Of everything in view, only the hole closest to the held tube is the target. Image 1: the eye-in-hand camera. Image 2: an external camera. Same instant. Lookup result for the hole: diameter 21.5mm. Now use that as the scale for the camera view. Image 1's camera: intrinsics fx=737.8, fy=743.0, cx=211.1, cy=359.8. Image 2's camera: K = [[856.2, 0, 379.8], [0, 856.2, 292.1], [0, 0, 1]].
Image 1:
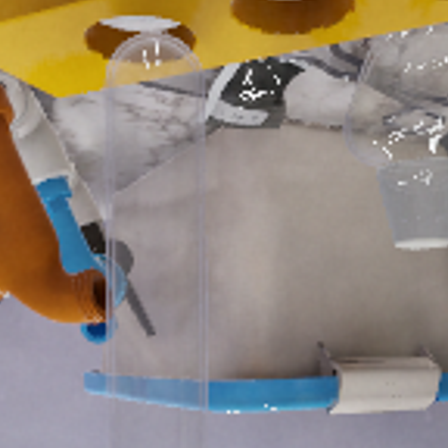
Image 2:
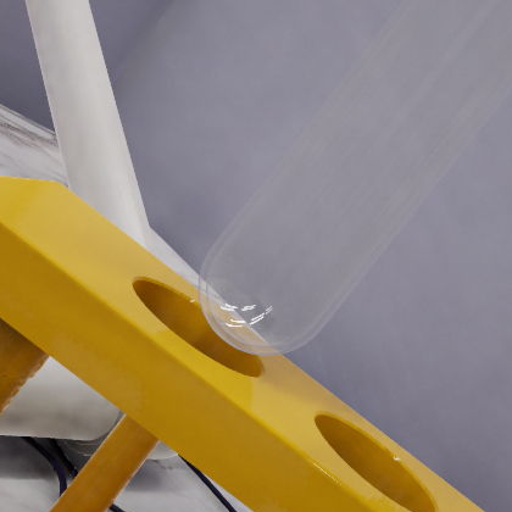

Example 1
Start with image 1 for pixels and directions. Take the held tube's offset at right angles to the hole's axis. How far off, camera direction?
3 mm too close to the camera.
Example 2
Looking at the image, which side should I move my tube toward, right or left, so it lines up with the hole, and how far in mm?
Left, 3 mm
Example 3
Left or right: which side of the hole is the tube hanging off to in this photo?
right
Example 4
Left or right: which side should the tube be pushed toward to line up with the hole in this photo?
left
